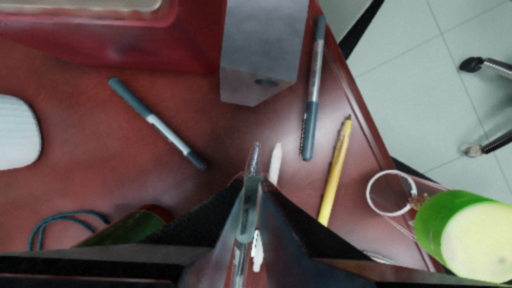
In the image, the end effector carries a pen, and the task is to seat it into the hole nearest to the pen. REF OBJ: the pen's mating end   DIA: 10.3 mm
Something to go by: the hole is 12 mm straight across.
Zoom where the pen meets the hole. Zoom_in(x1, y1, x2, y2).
zoom_in(170, 40, 380, 250)
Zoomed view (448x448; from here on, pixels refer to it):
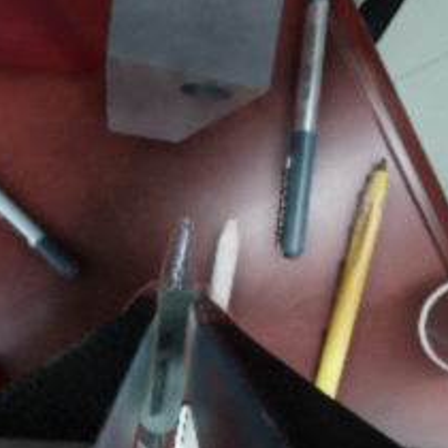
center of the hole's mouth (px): [205, 92]
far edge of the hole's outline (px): [204, 99]
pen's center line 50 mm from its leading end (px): [161, 401]
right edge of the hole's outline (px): [231, 96]
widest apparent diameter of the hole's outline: 52 px
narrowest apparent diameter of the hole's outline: 15 px
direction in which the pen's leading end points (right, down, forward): [0.13, -0.97, -0.19]
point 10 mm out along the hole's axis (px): [199, 136]
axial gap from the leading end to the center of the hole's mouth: 29 mm
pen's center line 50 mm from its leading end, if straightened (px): [158, 415]
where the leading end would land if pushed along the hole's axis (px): [204, 92]
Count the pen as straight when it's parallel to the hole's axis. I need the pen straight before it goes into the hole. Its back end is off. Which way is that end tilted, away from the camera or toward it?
Away from the camera.
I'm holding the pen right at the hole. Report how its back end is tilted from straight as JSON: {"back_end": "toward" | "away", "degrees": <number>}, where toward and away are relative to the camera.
{"back_end": "away", "degrees": 6}
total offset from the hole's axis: 0 mm
